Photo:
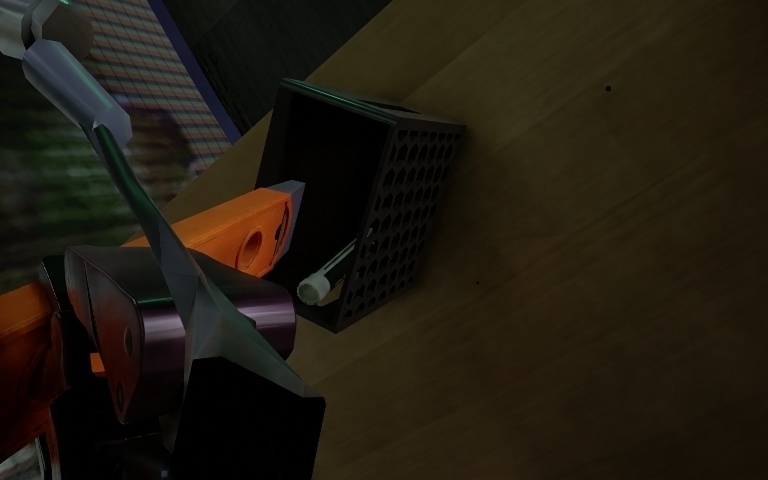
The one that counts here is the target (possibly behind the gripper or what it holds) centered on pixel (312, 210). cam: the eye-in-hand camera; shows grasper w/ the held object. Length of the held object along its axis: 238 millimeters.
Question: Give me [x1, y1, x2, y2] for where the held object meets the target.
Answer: [130, 20, 540, 430]
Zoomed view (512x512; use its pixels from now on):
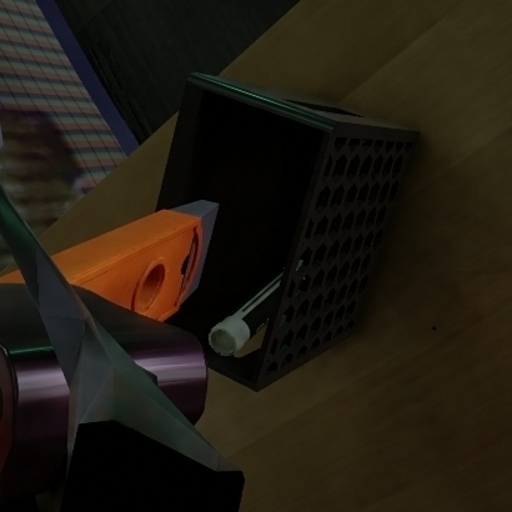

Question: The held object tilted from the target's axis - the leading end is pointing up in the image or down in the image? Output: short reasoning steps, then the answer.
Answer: Leading end at [199, 244]
50 mm back along its center line: [150, 273]
If it were straight, that would be at [129, 257]
The difference has a component of 19.8 px down in the image
At about 2.57 px/mm, that's 19.8 / 2.57 = 7.7 mm
Its rear end leans asin(7.7 / 50) = 9° that way, so its leading end points up in the image
Answer: Up

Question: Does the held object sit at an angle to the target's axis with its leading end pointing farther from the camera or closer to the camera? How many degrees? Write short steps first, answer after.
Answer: Leading end at [199, 244]
50 mm back along its center line: [150, 273]
If it were straight, that would be at [129, 257]
The difference has a component of 15.0 px closer to the camera
At about 2.07 px/mm, that's 15.0 / 2.07 = 7.2 mm
Its rear end leans asin(7.2 / 50) = 8° that way, so its leading end points farther from the camera
Answer: 8° farther

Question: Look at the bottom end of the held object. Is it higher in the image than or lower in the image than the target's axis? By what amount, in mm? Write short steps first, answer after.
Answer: Leading end at [199, 244], target at [227, 238]
Gap along the axis ≈ 20.1 mm
Pushed straight in, it lands at [222, 239]
Its miss has a component of 0.7 px down in the image
Scale that way ≈ 2.1 px/mm
Offset = 0.7 / 2.1 = 0.3 mm
Answer: 0.3 mm lower

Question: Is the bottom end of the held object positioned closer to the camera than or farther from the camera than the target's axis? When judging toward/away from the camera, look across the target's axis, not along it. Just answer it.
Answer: Farther

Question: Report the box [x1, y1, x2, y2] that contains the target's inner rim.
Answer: [144, 88, 325, 382]

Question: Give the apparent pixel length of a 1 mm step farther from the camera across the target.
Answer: 1.8
